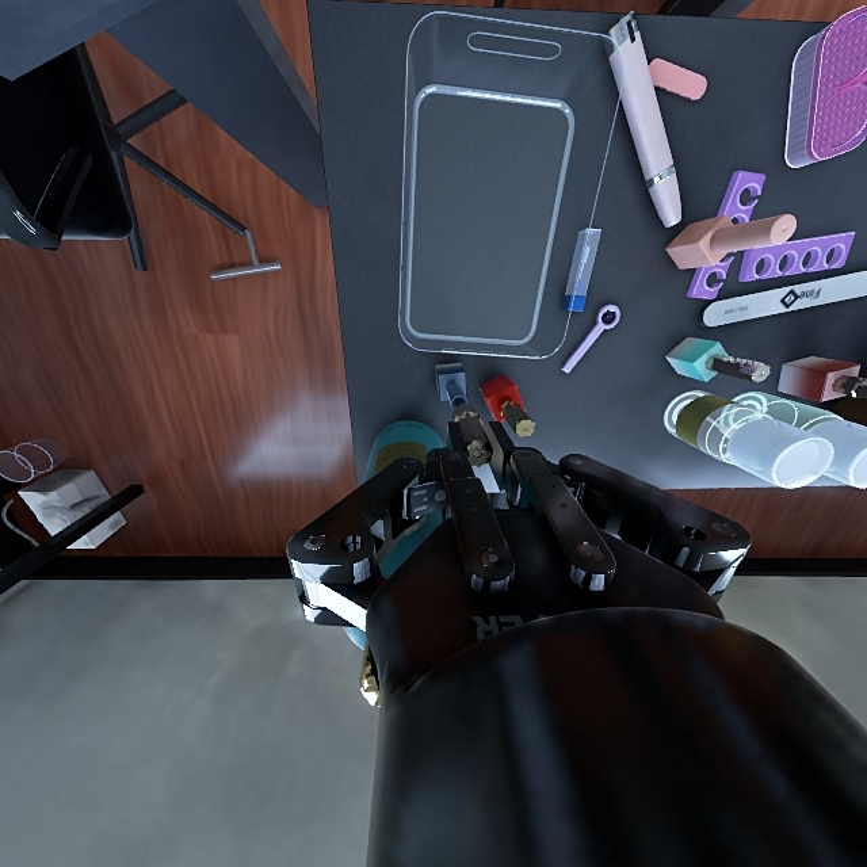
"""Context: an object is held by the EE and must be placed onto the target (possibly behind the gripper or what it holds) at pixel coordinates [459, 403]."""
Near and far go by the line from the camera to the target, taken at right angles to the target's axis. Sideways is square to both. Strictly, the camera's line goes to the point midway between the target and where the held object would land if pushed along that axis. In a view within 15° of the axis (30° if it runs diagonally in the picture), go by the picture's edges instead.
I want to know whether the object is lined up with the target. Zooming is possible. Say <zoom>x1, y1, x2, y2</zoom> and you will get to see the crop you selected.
<zoom>400, 330, 540, 470</zoom>
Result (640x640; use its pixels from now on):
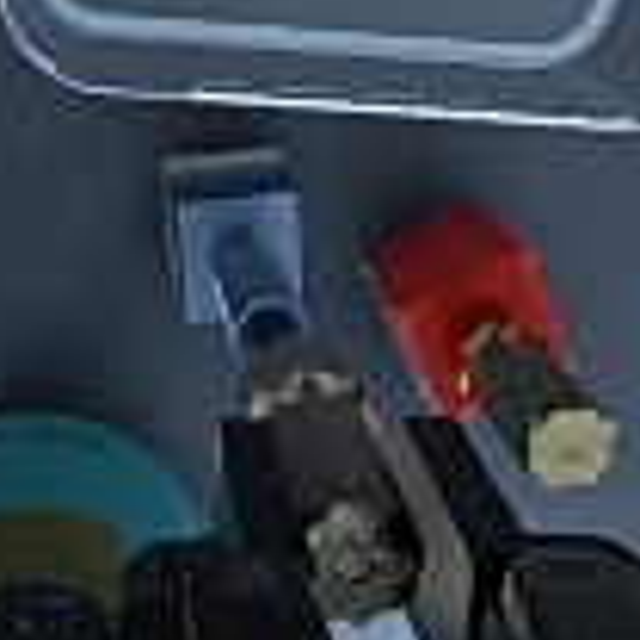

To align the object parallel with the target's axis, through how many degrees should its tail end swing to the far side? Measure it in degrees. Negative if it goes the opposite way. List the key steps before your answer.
If it were straight, the object would be seen about 22° from end-on
It's seen about 23° from end-on
Its tail end leans 23 - 22 = 1° to the far side, so its leading end points to the near side
Answer: -1

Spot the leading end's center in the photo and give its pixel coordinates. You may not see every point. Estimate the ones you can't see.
[292, 388]

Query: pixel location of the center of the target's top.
[270, 335]

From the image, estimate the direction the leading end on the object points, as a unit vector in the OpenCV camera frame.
[-0.05, -0.42, 0.90]

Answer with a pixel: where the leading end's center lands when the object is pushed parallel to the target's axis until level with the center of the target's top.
[265, 316]

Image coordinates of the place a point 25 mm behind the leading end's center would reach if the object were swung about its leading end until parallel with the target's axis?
[318, 456]

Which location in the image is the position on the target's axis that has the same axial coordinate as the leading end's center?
[298, 409]
